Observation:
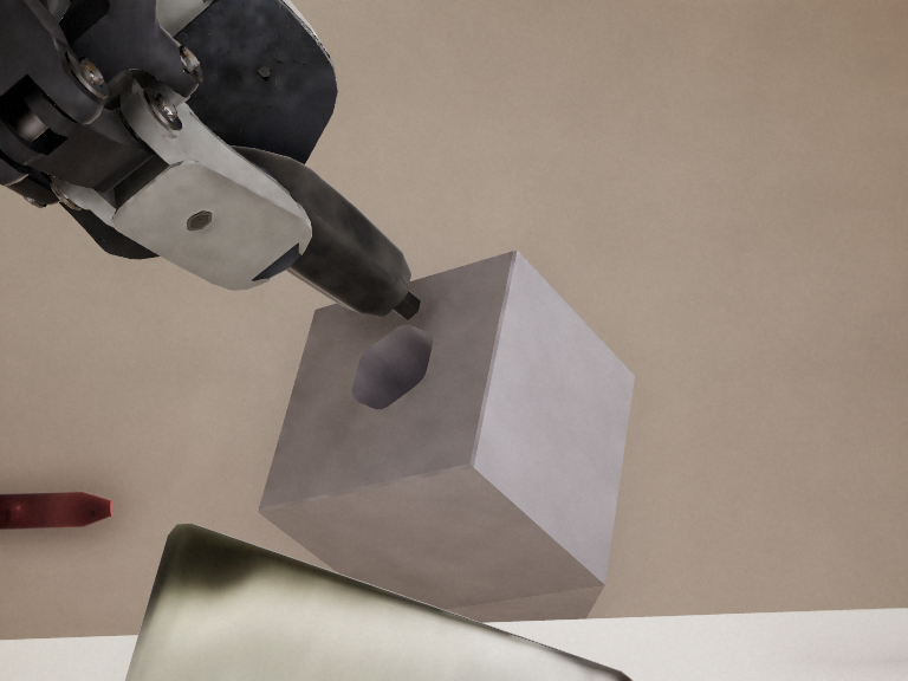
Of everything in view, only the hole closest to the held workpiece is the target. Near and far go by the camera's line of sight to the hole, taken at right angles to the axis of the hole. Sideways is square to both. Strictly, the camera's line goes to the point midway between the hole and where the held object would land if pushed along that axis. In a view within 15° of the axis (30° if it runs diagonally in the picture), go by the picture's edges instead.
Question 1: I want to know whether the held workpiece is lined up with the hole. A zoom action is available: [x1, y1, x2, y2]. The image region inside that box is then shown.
[310, 180, 600, 470]
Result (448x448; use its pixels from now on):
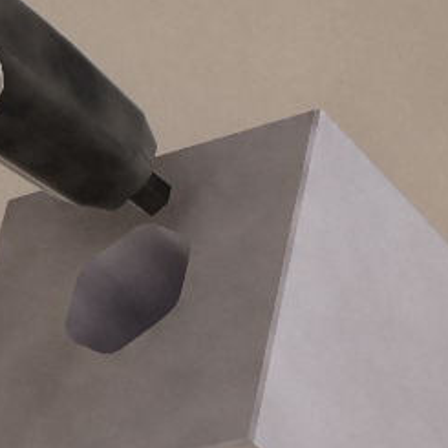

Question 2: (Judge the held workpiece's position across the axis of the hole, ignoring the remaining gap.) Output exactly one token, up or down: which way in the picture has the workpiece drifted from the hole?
up

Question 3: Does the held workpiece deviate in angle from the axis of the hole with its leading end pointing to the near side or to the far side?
near side

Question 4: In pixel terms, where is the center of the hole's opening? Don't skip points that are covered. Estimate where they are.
(127, 287)

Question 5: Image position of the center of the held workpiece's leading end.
(156, 198)

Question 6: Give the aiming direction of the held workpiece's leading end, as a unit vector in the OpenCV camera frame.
[0.64, 0.50, 0.58]

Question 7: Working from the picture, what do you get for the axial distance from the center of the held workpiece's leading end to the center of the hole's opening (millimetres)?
2.7 mm

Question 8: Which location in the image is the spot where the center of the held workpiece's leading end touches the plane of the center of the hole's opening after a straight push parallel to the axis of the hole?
(167, 209)

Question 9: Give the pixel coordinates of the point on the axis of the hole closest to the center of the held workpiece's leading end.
(115, 276)

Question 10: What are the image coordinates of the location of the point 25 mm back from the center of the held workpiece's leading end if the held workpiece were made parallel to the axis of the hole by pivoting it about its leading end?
(42, 89)

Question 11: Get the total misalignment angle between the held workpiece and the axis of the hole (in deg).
5.2°
